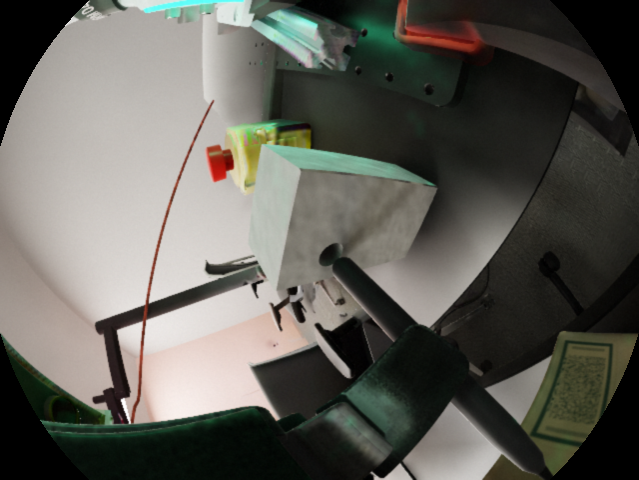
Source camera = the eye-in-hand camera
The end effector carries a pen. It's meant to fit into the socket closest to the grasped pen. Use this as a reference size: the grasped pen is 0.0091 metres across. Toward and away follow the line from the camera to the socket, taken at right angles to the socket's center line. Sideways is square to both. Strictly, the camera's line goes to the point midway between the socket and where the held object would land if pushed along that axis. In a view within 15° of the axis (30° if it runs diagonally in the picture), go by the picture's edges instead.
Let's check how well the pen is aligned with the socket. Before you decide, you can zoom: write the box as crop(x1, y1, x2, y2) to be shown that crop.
crop(280, 220, 400, 340)
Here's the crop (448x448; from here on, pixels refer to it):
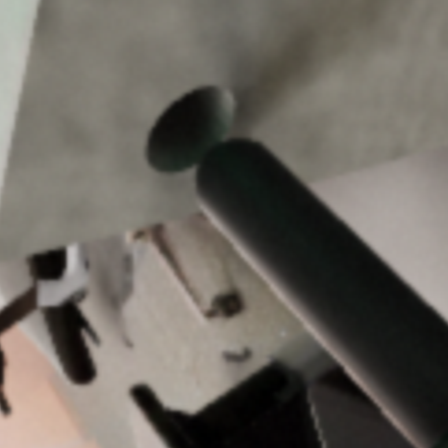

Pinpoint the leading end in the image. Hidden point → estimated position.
(222, 165)

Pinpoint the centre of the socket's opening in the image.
(191, 130)

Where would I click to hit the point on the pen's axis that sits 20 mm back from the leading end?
(343, 290)

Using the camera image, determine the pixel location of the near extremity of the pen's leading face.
(204, 146)

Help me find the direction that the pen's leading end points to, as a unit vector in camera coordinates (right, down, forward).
[-0.50, -0.50, 0.71]

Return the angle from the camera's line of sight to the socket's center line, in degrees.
54 degrees

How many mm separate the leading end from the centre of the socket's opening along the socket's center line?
2.6 mm

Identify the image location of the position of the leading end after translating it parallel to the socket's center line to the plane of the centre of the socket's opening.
(208, 151)

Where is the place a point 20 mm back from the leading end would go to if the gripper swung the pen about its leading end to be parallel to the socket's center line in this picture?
(345, 297)

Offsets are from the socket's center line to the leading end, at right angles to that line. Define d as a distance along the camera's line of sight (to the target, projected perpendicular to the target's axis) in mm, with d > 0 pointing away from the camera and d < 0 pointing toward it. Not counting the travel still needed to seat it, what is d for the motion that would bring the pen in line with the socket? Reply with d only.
-4.8

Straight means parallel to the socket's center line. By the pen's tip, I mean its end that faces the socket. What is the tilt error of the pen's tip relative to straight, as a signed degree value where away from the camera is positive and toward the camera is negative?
+4°

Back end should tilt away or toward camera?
away
